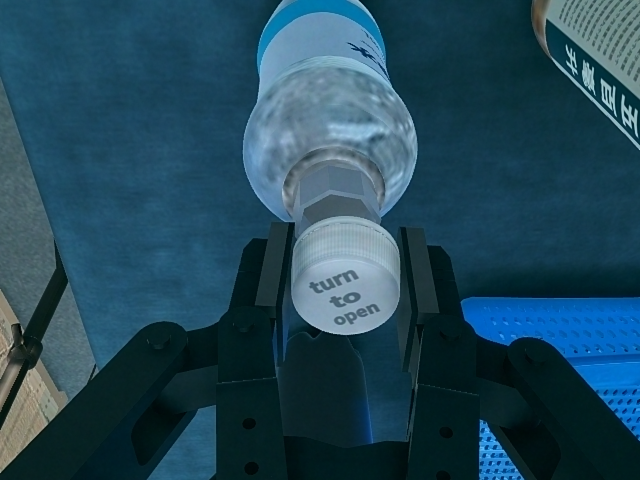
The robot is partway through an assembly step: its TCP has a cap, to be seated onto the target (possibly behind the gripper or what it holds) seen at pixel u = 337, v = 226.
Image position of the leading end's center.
x=345, y=259
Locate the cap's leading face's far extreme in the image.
x=349, y=299
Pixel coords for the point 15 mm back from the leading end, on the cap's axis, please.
x=345, y=294
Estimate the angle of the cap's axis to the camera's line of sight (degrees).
39°
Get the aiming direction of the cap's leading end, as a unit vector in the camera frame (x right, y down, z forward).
[0.04, -0.60, 0.80]
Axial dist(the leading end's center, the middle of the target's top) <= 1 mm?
no
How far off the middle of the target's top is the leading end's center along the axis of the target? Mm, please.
4.8 mm
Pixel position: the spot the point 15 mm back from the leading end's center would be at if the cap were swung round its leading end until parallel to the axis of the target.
x=349, y=293
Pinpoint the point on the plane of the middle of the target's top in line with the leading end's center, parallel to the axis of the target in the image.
x=344, y=249
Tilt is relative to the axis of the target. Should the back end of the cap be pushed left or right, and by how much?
Right, 4°
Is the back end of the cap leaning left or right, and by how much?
Left, 4°
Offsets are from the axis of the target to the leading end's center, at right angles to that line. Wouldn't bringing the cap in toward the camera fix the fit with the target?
Yes
